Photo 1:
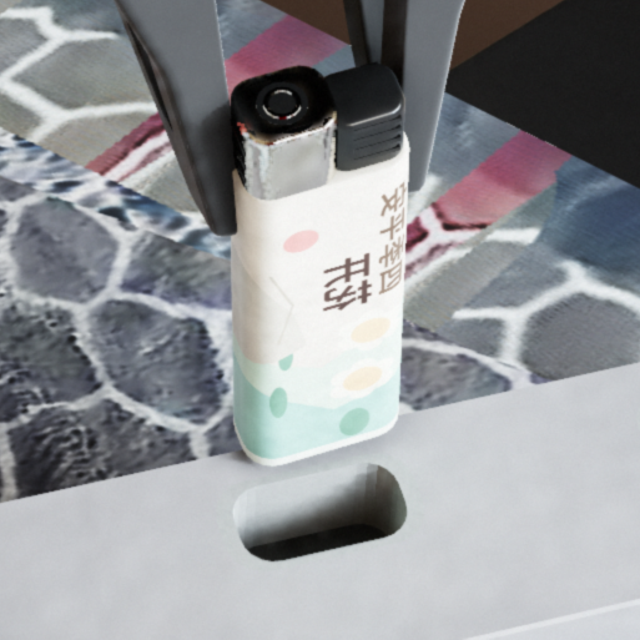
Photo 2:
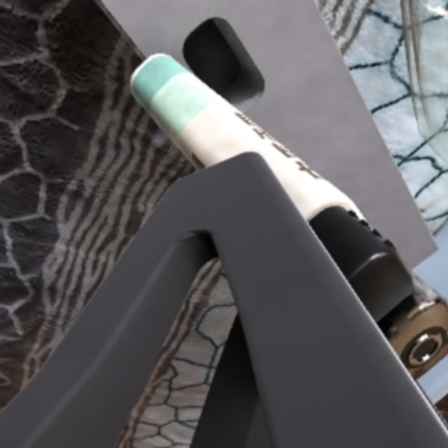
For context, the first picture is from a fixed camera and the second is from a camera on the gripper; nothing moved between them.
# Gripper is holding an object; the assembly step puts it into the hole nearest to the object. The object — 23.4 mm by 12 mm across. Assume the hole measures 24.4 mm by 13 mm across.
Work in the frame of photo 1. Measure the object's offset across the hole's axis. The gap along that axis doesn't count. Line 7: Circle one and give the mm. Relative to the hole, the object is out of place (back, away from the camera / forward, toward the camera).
Back, away from the camera, 14 mm
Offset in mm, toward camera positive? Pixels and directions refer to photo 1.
-14 mm
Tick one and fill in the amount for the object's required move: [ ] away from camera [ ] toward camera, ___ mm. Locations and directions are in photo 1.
Toward camera, 14 mm
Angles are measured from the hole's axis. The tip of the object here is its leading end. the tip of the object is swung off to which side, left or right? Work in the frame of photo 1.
right
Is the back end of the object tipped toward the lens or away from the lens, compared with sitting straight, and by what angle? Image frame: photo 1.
Toward the lens, 3.4°
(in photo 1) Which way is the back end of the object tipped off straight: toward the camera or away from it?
The back end is tipped toward the camera.
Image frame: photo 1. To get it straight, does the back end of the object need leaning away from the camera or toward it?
Away from the camera
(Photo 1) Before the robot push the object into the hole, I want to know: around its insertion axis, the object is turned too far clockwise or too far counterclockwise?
Too far counterclockwise
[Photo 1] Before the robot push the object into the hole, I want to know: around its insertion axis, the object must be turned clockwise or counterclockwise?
Clockwise
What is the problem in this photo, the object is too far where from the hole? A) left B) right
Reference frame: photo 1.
A
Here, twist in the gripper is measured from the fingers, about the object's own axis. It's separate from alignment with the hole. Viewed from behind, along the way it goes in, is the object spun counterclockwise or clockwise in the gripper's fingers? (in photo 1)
counterclockwise
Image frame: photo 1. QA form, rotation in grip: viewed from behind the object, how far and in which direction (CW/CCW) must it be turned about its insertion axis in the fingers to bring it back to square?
3.0° CW
